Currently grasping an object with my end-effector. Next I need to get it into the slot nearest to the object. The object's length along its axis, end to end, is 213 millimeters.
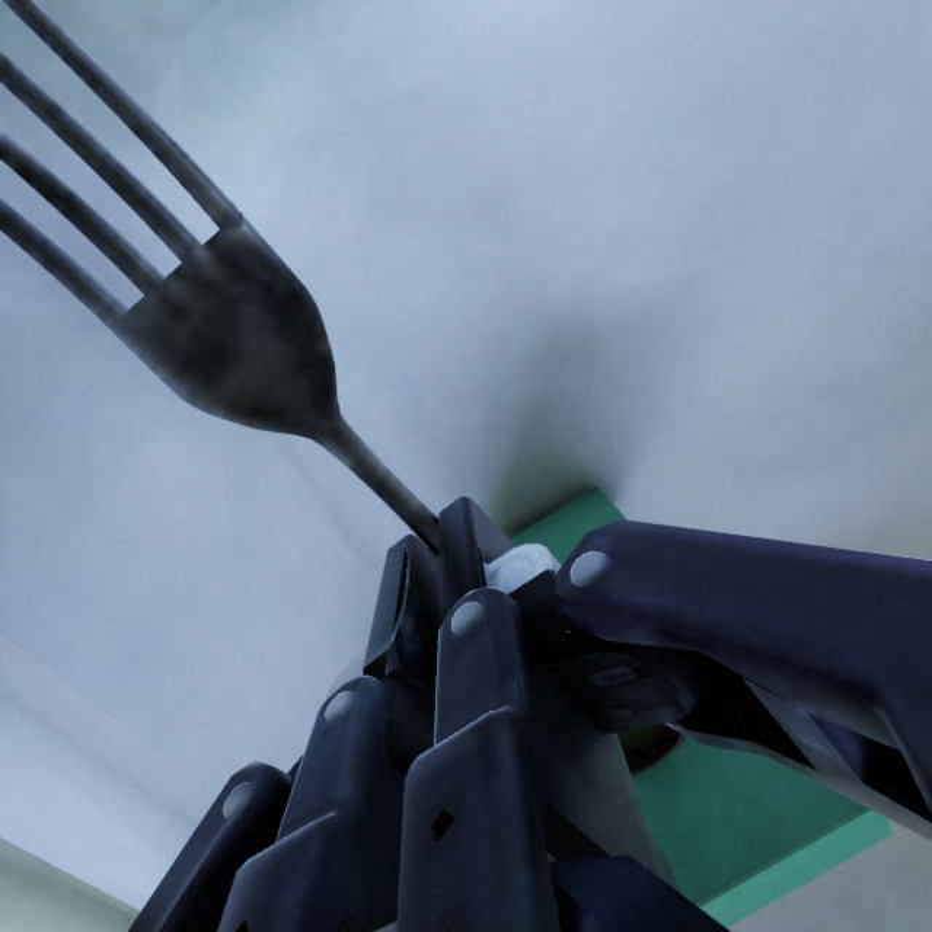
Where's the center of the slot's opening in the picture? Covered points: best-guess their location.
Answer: (643, 753)
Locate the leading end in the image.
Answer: (650, 743)
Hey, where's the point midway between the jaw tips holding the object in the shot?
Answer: (457, 551)
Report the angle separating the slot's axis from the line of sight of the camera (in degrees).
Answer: 29
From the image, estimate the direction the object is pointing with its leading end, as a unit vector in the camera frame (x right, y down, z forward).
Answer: [0.60, 0.66, 0.45]
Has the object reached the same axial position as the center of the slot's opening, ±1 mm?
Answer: Yes
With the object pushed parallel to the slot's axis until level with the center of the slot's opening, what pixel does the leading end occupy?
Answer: (651, 744)
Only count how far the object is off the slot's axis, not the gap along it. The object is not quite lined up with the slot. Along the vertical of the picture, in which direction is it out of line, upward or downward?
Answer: Upward
